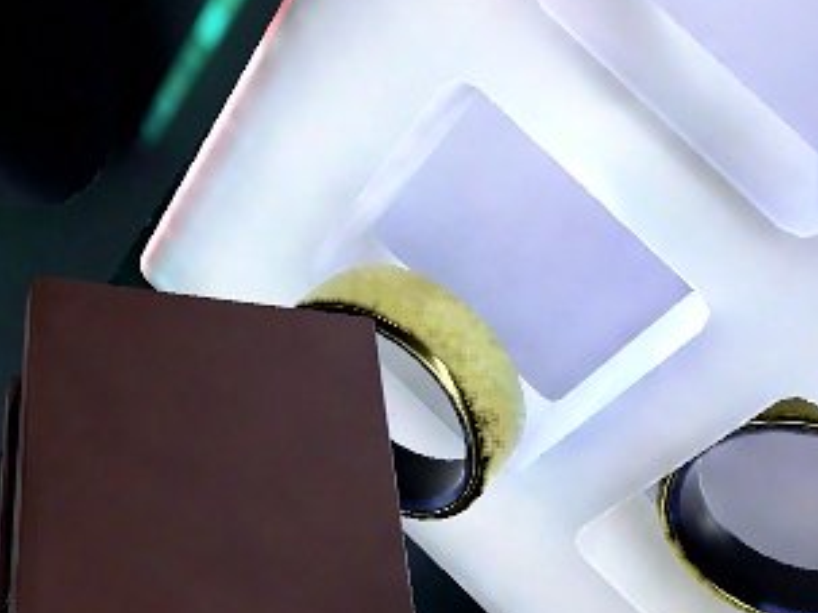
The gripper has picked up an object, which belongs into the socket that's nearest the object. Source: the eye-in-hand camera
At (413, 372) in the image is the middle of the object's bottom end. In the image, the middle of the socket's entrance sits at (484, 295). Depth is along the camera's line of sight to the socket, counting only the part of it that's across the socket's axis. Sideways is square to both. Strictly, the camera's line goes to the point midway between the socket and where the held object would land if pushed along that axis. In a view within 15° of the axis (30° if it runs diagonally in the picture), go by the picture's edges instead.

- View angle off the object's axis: 50 degrees
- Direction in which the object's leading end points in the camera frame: [0.61, -0.57, 0.55]
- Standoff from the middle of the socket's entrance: 3.3 mm
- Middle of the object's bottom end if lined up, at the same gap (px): (468, 311)
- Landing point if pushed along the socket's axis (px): (429, 355)
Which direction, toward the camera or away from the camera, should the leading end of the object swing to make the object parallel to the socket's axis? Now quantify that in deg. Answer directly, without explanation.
Away, 9 degrees
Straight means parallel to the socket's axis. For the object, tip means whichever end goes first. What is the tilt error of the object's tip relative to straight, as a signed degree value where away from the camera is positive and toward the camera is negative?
-9°
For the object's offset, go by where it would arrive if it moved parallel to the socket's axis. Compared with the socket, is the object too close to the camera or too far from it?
Too far
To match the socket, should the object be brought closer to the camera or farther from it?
Closer
